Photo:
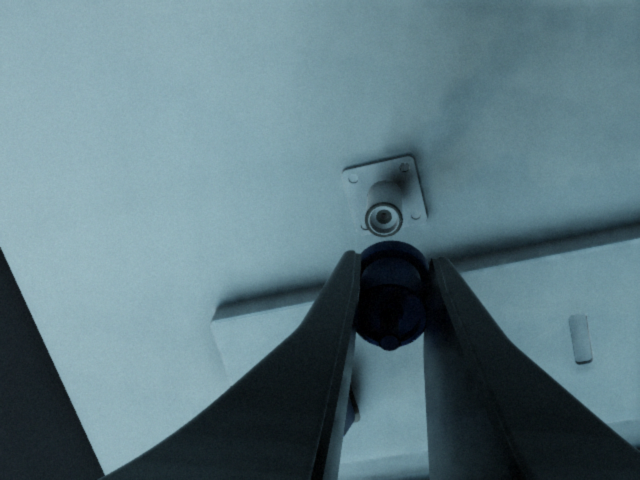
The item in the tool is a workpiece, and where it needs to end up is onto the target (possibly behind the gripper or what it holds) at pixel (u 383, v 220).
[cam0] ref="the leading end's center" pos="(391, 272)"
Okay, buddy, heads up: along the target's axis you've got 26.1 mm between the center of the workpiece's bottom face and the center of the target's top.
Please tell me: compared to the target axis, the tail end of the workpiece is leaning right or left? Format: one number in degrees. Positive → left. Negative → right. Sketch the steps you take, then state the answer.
Leading end at (391, 272)
20 mm back along its center line: (389, 334)
If it were straight, that would be at (390, 324)
The difference has a component of 0.0 px left
At about 6.01 px/mm, that's 0.0 / 6.01 = 0.0 mm
Its tail end leans asin(0.0 / 20) = 0° that way
Answer: 0

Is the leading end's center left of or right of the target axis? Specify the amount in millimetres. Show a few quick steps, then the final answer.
Leading end at (391, 272), target at (383, 220)
Gap along the axis ≈ 26.1 mm
Pushed straight on, it lands at (392, 220)
Its miss has a component of 8.4 px right
Scale that way ≈ 4.54 px/mm
Offset = 8.4 / 4.54 = 1.9 mm
Answer: 1.9 mm right

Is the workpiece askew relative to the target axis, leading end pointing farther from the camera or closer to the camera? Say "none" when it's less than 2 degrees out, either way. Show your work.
Leading end at (391, 272)
20 mm back along its center line: (389, 334)
If it were straight, that would be at (390, 324)
The difference has a component of 10.4 px farther from the camera
At about 5.21 px/mm, that's 10.4 / 5.21 = 2.0 mm
Its tail end leans asin(2.0 / 20) = 6° that way, so its leading end points closer to the camera
Answer: closer

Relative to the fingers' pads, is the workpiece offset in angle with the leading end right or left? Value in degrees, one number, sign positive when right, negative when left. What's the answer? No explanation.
1
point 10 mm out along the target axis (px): (382, 238)
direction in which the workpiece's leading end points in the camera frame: [0.09, -0.49, 0.87]
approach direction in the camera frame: [0.09, -0.40, 0.91]
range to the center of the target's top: 17.1 cm
